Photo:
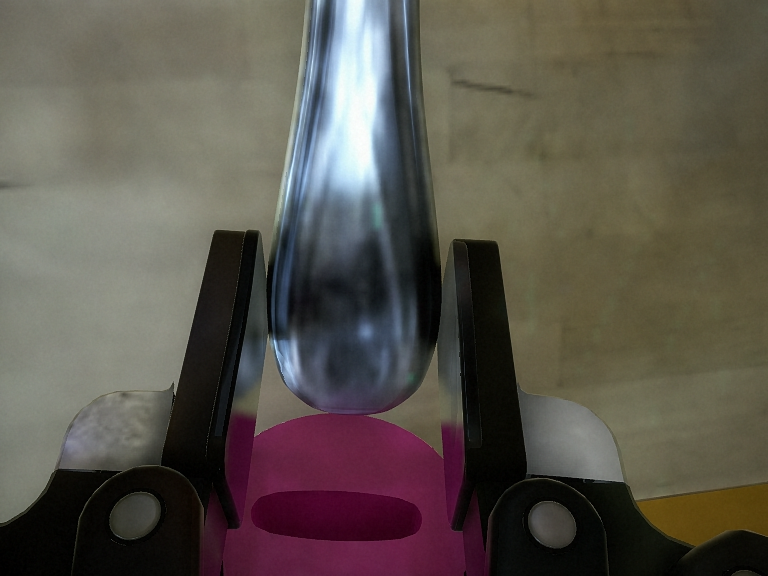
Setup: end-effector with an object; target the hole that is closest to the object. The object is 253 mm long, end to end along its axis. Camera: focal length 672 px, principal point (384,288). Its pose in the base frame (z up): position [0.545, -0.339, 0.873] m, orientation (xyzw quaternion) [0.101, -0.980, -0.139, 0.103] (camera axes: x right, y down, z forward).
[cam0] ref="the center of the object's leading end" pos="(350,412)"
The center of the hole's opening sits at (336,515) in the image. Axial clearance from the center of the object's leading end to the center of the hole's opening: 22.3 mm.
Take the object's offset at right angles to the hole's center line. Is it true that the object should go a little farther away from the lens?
No
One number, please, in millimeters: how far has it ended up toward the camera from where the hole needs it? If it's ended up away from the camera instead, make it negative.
-6 mm
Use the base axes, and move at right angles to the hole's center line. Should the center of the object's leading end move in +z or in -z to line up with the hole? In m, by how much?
0.005 m +z
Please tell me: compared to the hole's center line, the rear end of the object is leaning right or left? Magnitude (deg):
1° left
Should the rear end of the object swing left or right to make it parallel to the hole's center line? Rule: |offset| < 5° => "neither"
neither
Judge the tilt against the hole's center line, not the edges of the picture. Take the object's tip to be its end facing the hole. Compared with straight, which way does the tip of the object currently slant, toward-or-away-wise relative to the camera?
Toward the camera
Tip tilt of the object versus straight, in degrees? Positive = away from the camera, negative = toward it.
-9°
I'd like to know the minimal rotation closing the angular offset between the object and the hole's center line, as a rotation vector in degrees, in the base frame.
[-9, -2, 1]
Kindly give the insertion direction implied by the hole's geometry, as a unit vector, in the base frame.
[-0.21, 0.91, -0.35]
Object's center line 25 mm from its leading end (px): (354,288)
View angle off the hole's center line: 34°
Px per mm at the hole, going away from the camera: 4.6
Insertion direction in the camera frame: [-0.06, 0.79, 0.61]
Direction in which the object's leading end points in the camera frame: [-0.05, 0.88, 0.48]
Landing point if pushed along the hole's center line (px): (346,489)
